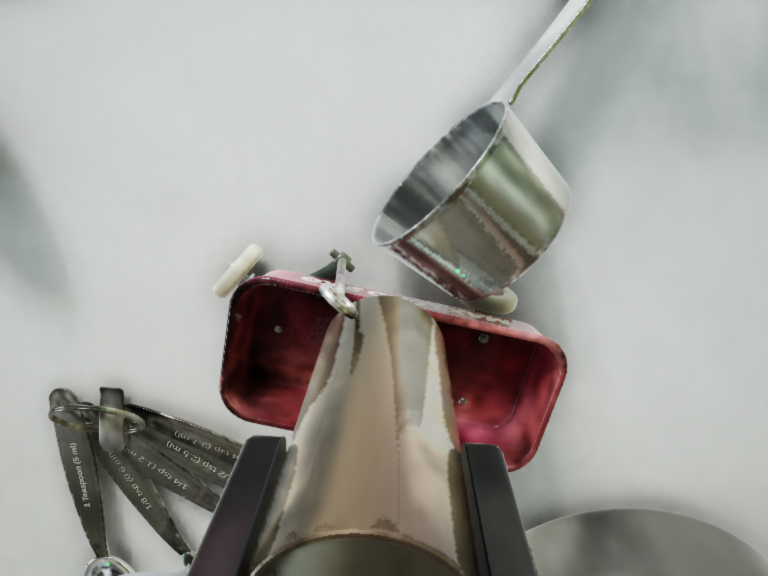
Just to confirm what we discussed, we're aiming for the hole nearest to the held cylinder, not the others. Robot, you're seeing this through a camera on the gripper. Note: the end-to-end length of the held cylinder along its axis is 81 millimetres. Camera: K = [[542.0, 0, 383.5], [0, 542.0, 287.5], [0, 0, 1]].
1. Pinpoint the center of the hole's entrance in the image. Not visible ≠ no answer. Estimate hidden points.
(389, 382)

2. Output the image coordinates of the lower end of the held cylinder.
(384, 351)

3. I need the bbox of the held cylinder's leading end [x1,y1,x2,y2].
[323, 294, 444, 403]

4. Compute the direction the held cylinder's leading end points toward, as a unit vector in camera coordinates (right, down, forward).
[0.04, -0.34, 0.94]

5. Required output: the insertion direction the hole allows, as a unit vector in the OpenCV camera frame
[0.04, -0.35, 0.93]

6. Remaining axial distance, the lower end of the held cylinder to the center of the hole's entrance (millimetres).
8 mm

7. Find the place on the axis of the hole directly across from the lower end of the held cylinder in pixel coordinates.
(388, 397)

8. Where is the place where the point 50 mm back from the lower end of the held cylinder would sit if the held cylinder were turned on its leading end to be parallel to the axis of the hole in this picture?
(373, 477)

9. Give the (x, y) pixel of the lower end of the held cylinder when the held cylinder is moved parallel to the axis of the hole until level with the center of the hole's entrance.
(385, 338)

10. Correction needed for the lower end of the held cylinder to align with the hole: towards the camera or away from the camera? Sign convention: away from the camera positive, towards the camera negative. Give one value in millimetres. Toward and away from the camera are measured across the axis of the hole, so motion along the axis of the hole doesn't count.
14

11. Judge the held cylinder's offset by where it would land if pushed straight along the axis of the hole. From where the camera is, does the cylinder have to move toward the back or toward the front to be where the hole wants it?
back

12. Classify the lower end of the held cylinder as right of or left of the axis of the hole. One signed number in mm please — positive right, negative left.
-2

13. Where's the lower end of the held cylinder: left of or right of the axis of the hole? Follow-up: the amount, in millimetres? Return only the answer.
left, 2 mm

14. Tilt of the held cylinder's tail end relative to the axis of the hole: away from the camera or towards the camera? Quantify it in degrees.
towards, 1 degree

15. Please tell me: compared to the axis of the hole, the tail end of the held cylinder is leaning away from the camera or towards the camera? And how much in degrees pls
towards, 1 degree
